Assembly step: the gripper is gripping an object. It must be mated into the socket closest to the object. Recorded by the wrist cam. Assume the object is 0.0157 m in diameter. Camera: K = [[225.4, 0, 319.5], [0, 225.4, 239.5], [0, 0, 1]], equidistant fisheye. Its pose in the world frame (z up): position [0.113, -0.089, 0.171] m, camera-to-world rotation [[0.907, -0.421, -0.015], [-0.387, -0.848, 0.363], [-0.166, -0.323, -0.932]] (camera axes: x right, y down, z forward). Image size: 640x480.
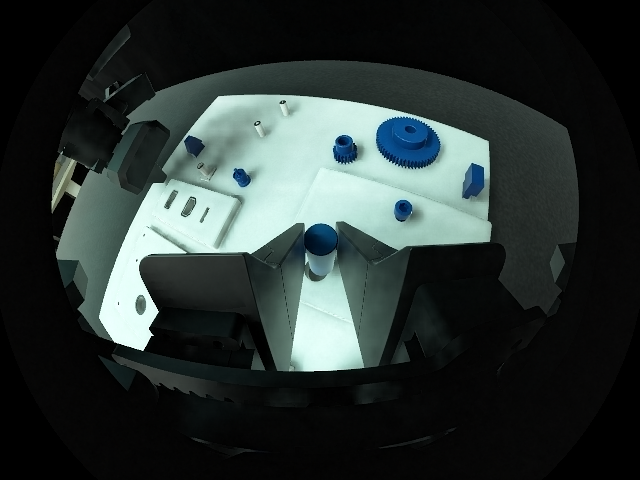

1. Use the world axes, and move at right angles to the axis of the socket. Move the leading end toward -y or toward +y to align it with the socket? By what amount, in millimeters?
0 mm

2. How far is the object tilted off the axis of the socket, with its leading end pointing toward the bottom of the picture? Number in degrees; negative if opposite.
0.4

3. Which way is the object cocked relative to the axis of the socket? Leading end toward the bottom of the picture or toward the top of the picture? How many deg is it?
0.4 deg down

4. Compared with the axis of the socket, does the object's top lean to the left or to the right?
Right

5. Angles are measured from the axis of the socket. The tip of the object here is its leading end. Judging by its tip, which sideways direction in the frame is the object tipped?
Left

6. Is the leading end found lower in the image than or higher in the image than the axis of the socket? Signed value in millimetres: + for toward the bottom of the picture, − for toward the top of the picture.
-2

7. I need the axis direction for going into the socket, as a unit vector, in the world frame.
[0.00, 0.00, -1.00]

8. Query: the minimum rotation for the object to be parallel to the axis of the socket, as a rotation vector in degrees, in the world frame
[-3, -8, 0]
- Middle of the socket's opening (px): (316, 269)
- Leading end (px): (321, 264)
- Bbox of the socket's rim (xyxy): [304, 257, 328, 281]
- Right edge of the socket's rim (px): (328, 269)
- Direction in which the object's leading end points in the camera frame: [0.01, 0.33, 0.94]
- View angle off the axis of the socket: 15.6 deg

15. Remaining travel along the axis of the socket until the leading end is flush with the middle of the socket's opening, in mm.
Hard to tell at this size: roughly 0 to 14 mm. A closer look would help.
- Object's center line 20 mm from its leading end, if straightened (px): (316, 256)
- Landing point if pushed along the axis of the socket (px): (323, 266)
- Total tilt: 8.7 deg
